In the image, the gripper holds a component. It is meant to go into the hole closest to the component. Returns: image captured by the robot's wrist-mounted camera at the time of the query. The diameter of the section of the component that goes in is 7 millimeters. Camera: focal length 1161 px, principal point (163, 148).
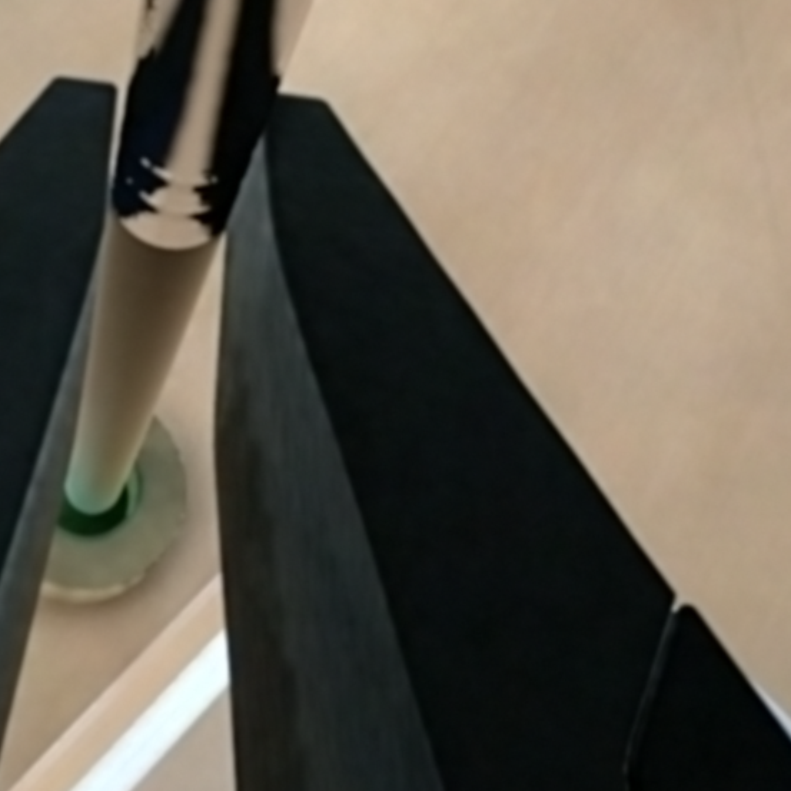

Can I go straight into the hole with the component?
Yes. It's lined up and straight, so slide it straight in.
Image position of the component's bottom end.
(92, 488)
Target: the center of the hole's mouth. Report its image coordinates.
(88, 485)
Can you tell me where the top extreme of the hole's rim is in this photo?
(89, 435)
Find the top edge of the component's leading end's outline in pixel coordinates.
(92, 461)
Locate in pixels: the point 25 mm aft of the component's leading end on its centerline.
(106, 438)
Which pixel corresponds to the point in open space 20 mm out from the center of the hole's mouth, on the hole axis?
(99, 451)
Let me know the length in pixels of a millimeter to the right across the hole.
8.0
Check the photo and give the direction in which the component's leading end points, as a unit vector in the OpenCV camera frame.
[-0.11, 0.47, 0.88]
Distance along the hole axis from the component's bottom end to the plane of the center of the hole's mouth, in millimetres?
Can't tell exactly from nearly end-on: roughly 0 to 5 mm. A look from the side would help.
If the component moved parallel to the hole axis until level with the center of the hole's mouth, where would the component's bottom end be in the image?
(91, 489)
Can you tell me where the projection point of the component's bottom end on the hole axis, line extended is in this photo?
(88, 483)
